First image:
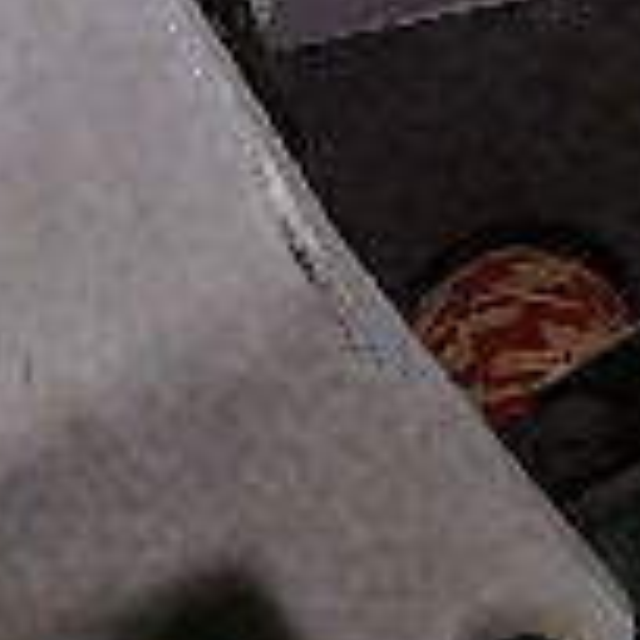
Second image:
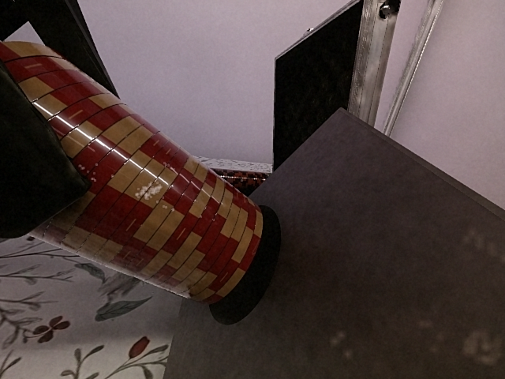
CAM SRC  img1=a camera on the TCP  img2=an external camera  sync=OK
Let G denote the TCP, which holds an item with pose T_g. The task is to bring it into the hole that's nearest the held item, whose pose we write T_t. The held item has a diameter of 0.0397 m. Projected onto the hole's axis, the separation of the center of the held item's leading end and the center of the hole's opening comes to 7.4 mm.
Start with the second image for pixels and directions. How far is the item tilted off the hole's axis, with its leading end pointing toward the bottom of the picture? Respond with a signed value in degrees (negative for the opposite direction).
+4.6

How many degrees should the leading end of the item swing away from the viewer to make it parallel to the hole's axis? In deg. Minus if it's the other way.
-2.5

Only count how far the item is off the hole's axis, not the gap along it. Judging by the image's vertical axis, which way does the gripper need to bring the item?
Down
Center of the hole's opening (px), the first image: [522, 335]
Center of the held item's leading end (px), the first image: [521, 353]
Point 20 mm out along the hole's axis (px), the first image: [533, 393]
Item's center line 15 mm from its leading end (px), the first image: [525, 392]
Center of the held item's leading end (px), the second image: [225, 246]
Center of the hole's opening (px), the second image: [239, 256]
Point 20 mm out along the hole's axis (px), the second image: [194, 235]
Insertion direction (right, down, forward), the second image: [0.77, 0.50, 0.40]
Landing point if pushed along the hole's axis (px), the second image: [240, 253]
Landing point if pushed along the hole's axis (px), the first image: [518, 332]

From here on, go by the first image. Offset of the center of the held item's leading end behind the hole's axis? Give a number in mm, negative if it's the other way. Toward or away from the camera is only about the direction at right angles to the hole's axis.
-0.7

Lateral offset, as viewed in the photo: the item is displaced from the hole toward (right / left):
Left

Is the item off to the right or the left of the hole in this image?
The left
